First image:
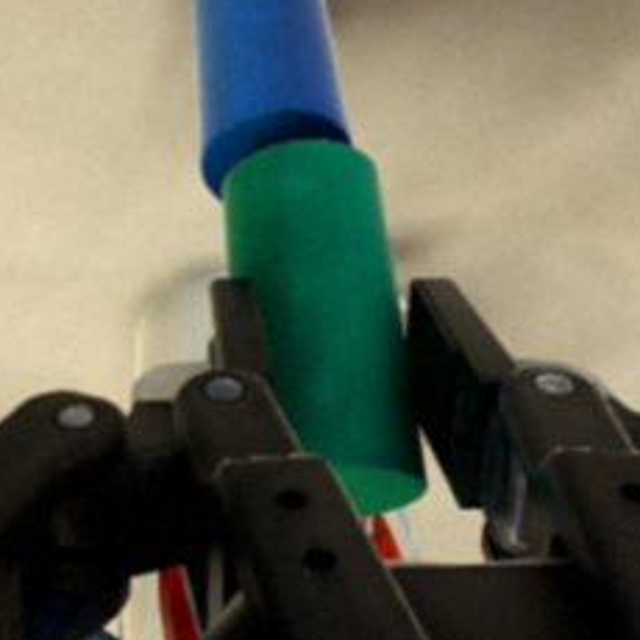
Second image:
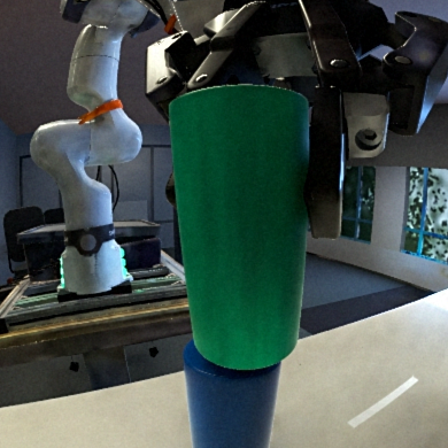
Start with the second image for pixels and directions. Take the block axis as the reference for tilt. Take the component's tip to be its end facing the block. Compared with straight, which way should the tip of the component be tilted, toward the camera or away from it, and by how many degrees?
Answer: Toward the camera, 9°

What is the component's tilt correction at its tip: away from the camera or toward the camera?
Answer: The tip needs 9° toward the camera.

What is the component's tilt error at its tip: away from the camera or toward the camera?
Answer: The tip is off by 9° away from the camera.

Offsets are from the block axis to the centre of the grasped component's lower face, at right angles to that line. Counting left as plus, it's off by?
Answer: -3.7 mm

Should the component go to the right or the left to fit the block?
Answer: It should go to the left.

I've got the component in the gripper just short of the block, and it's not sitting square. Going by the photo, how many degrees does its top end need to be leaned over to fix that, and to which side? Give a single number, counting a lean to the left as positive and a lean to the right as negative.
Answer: -3°

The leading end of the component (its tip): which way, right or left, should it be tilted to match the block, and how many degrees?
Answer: Left, 3°

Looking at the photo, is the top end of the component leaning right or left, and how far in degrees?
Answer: Left, 3°
